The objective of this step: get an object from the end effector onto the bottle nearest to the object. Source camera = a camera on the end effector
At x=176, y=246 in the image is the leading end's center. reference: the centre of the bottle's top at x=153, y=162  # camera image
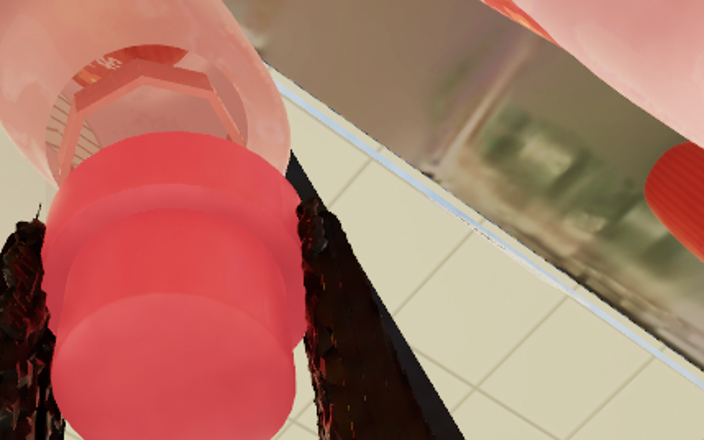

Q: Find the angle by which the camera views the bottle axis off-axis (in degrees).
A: 28
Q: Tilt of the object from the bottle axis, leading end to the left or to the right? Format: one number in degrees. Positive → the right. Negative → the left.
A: 11
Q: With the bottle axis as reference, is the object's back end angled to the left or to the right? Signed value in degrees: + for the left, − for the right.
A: 11
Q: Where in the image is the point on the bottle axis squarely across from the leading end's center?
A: x=177, y=246
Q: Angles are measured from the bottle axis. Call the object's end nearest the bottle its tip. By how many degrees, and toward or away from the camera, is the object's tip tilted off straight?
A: 3 degrees, toward the camera.
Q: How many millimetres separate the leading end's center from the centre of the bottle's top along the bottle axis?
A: 25.6 mm
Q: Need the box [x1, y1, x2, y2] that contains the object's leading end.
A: [45, 131, 310, 347]
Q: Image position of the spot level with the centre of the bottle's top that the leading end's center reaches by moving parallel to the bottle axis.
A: x=152, y=162
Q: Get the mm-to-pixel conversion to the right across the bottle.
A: 6.2
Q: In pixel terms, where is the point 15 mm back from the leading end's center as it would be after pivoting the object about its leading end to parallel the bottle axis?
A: x=195, y=310
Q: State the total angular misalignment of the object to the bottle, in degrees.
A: 11
